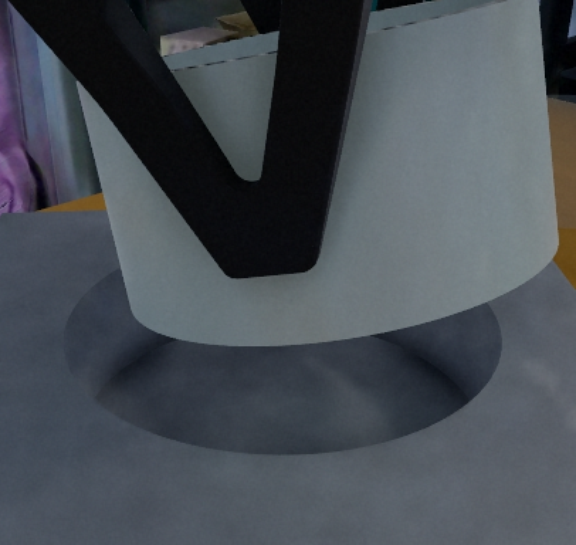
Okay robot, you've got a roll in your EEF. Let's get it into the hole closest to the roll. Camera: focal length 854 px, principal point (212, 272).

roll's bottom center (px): (334, 259)
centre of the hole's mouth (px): (278, 318)
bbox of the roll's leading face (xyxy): [131, 199, 557, 346]
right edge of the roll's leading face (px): (550, 225)
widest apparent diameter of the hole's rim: 438 px
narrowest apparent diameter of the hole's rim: 223 px
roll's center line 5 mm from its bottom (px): (330, 236)
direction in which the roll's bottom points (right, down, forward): [0.20, 0.94, 0.29]
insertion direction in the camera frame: [0.04, 0.89, 0.45]
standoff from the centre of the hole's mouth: 12.1 mm
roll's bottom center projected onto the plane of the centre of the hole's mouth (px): (333, 311)
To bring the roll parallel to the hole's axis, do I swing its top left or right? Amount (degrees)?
10 degrees right
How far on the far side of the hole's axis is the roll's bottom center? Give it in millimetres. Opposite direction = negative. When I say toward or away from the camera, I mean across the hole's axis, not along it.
3.2
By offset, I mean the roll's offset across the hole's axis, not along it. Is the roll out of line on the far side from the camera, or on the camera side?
On the far side from the camera, 3.2 mm.
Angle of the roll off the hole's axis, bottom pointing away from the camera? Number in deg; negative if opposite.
-9
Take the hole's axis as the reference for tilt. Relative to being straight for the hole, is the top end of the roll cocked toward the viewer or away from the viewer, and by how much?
Away from the viewer, 9°
